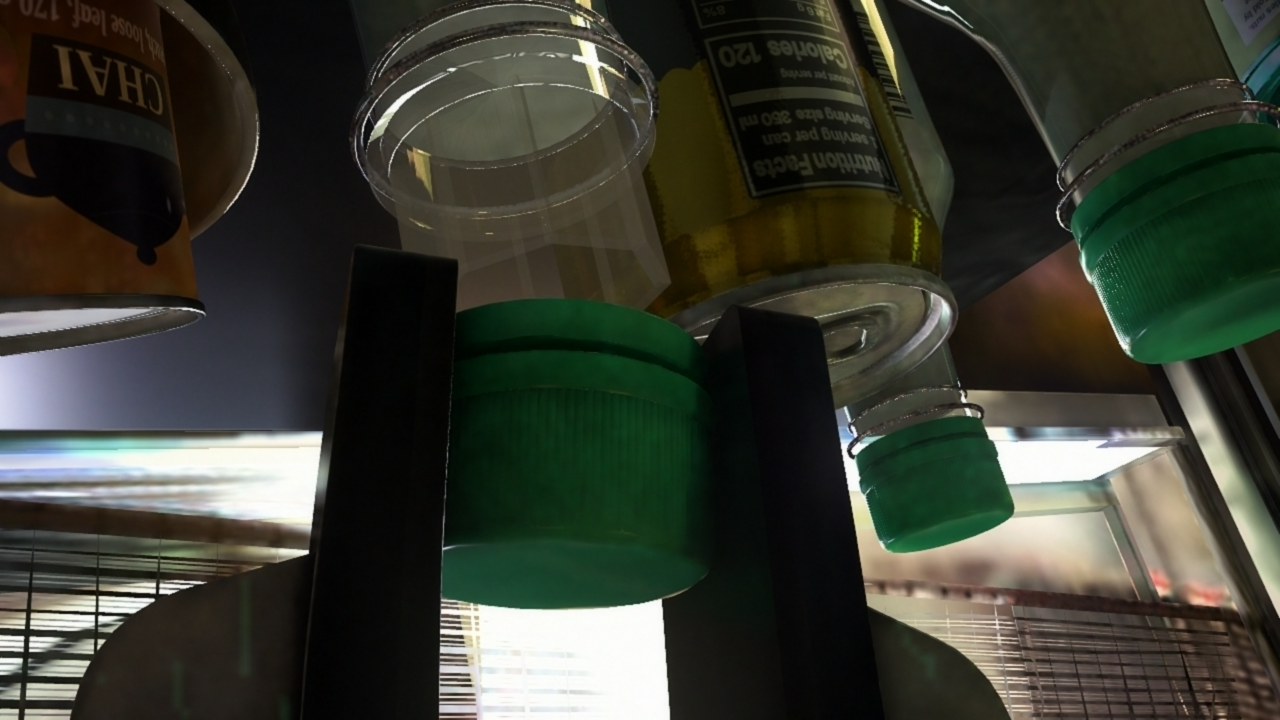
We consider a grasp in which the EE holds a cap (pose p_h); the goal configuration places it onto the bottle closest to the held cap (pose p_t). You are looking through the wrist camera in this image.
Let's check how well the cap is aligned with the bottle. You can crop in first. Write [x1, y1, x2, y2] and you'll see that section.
[310, 90, 850, 630]
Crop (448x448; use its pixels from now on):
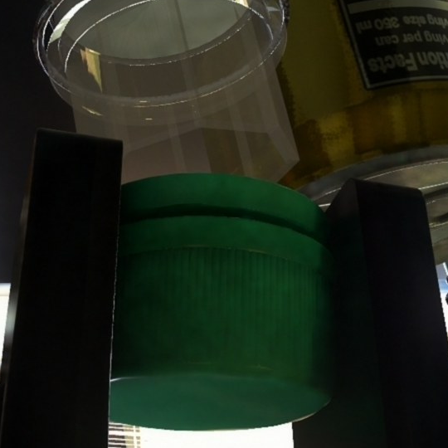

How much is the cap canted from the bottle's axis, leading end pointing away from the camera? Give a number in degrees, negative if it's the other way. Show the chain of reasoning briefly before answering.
If it were straight, the cap would be seen about 67° from end-on
It's seen about 66° from end-on
Its back end leans 67 - 66 = 1° closer to the camera, so its leading end points farther from the camera
Answer: 1

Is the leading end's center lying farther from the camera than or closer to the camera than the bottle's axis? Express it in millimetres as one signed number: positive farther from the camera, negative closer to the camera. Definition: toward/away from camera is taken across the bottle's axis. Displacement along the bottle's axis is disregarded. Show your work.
Leading end at x=206, y=228, bottle at x=195, y=175
Gap along the axis ≈ 3.4 mm
Pushed straight on, it lands at x=199, y=198
Its miss has a component of 23.9 px farther from the camera
Scale that way ≈ 4.37 px/mm
Offset = 23.9 / 4.37 = 5.5 mm
Answer: 5.5

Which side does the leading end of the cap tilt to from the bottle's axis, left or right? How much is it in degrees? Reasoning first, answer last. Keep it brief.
Leading end at x=206, y=228
10 mm back along its center line: x=204, y=322
If it were straight, that would be at x=226, y=320
The difference has a component of 22.2 px left
At about 10.31 px/mm, that's 22.2 / 10.31 = 2.2 mm
Its back end leans asin(2.2 / 10) = 13° that way, so its leading end points right
Answer: 13 degrees right

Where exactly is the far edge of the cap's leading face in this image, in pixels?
x=215, y=274

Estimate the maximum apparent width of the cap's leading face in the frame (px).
249

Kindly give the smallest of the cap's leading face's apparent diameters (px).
102

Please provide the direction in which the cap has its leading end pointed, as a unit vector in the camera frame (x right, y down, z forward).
[-0.01, -0.91, 0.42]
